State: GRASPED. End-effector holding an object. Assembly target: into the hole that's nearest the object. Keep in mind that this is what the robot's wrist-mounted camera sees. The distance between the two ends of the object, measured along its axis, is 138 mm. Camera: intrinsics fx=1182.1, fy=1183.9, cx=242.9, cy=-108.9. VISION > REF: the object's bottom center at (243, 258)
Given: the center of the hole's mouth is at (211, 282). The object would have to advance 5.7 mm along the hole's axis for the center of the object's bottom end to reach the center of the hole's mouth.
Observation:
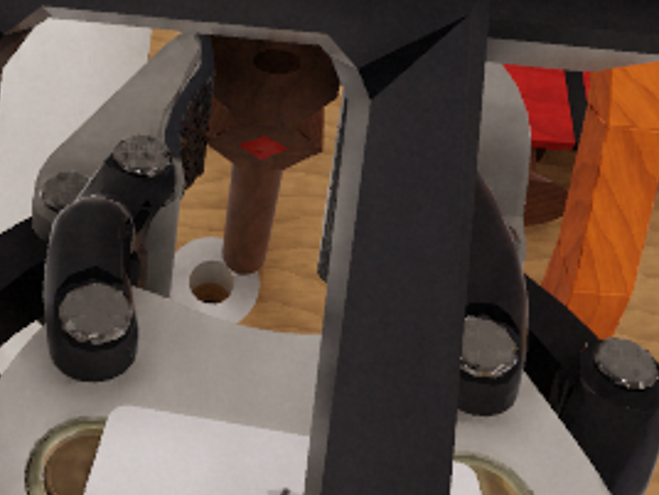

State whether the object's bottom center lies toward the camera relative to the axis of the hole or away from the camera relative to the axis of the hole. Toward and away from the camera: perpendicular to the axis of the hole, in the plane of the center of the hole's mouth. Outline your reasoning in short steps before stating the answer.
Bottom at (243, 258), hole at (211, 282)
Gap along the axis ≈ 5.7 mm
Pushed straight in, it lands at (241, 268)
Its miss has a component of 17.3 px away from the camera
Scale that way ≈ 3.8 px/mm
Offset = 17.3 / 3.8 = 4.6 mm
So: Away
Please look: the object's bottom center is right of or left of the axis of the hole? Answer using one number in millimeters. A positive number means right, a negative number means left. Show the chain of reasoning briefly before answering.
Bottom at (243, 258), hole at (211, 282)
Gap along the axis ≈ 5.7 mm
Pushed straight in, it lands at (241, 268)
Its miss has a component of 28.3 px right
Scale that way ≈ 3.98 px/mm
Offset = 28.3 / 3.98 = 7.1 mm
So: +7.1
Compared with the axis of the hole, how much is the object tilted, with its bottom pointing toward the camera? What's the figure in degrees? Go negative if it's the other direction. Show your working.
If it were straight, the object would be seen about 26° from end-on
It's seen about 20° from end-on
Its rear end leans 26 - 20 = 6° toward the camera, so its bottom points away from the camera
So: -6
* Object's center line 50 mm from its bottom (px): (256, 174)
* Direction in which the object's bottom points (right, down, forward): [-0.06, 0.61, 0.79]
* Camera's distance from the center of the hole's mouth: 31.2 cm
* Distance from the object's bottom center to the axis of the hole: 8.5 mm
